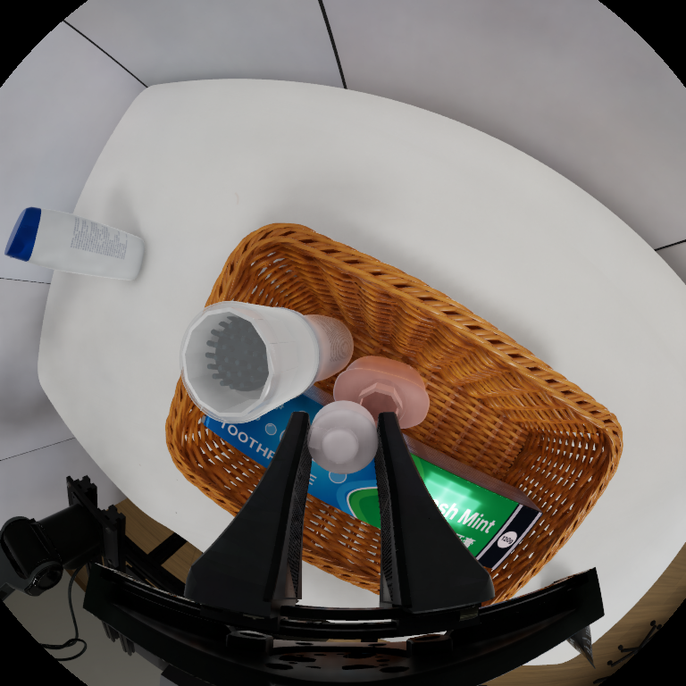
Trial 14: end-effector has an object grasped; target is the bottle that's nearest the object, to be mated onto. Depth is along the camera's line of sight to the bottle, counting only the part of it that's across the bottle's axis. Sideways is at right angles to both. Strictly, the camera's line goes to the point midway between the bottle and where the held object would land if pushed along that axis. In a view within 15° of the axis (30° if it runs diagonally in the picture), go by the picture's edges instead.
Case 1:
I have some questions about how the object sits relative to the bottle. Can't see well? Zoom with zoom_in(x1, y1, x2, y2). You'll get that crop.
zoom_in(250, 320, 440, 510)
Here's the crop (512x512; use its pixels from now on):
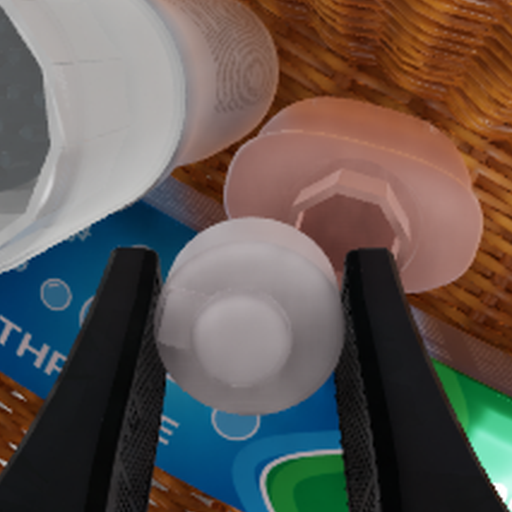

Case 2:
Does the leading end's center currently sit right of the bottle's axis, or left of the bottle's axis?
Left

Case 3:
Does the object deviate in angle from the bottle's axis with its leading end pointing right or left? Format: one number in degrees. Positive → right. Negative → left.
-8.2

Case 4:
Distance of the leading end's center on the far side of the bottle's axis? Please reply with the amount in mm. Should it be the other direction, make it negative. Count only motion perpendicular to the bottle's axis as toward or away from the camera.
10
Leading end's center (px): x=252, y=297
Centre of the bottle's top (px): x=344, y=249
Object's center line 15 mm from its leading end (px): x=248, y=335
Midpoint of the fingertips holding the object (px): x=250, y=284
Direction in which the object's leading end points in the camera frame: [0.03, -0.05, 1.00]
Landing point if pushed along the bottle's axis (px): x=259, y=284
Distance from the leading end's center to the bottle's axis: 14 mm
